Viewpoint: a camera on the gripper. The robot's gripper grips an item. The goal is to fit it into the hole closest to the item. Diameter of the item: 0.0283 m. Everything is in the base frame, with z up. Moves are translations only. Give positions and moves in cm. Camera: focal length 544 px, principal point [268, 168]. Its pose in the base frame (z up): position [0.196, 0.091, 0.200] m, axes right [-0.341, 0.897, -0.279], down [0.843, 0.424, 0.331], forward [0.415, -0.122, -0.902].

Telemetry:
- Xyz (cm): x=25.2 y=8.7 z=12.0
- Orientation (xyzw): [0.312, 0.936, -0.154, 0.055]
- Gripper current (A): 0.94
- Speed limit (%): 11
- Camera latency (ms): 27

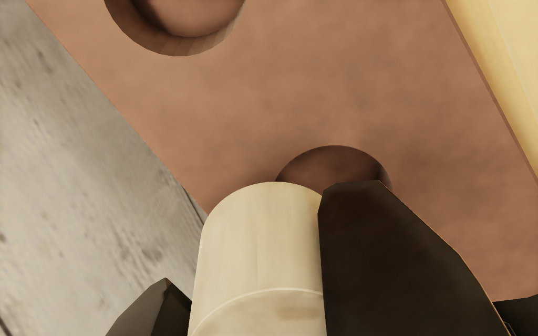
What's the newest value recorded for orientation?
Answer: [0.312, 0.936, -0.154, 0.055]
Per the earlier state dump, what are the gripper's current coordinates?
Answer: x=25.2 y=8.7 z=12.0
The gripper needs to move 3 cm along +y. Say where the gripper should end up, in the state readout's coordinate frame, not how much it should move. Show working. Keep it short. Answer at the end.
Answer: Now at x=25.2 y=8.7 z=12.0
Move by x=0.0 y=3.0 z=0.0
x: 25.2 + 0.0 = 25.2
y: 8.7 + 3.0 = 11.7
z: 12.0 + 0.0 = 12.0
Answer: x=25.2 y=11.7 z=12.0
